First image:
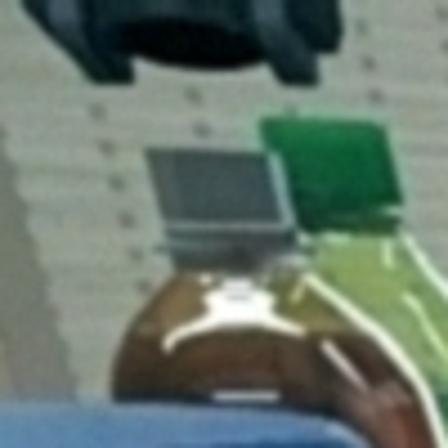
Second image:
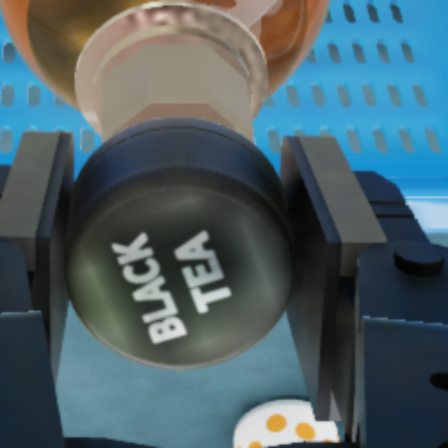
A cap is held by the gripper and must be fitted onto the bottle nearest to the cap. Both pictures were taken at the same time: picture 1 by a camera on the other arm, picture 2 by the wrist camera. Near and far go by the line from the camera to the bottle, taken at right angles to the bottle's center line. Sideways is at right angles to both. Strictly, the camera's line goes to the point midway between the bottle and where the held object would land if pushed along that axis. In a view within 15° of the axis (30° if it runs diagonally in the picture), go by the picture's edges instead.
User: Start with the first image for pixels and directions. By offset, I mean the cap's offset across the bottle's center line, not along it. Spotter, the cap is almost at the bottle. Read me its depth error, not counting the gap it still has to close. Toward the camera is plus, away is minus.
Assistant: -5.4 mm

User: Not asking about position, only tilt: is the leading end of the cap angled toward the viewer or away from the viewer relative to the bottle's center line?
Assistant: Toward

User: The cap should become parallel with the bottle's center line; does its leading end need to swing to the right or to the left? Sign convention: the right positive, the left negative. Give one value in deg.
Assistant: +2

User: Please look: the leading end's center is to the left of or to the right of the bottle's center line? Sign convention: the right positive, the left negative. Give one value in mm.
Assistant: +0.6

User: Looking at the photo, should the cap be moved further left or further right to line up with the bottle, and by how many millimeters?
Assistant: Further left, 0.6 mm
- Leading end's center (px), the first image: (188, 44)
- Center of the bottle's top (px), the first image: (211, 151)
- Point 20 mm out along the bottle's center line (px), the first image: (182, 35)
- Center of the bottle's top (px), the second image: (175, 155)
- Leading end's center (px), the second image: (177, 215)
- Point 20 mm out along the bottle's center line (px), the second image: (182, 249)
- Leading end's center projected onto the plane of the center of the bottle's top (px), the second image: (171, 127)
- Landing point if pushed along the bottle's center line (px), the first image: (215, 152)

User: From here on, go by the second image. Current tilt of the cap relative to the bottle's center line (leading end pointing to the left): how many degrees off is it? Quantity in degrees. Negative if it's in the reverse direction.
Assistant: -1

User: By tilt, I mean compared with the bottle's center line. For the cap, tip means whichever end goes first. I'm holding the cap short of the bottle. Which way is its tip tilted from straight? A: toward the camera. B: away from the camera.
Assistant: B

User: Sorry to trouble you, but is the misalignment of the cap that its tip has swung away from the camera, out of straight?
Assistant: Yes
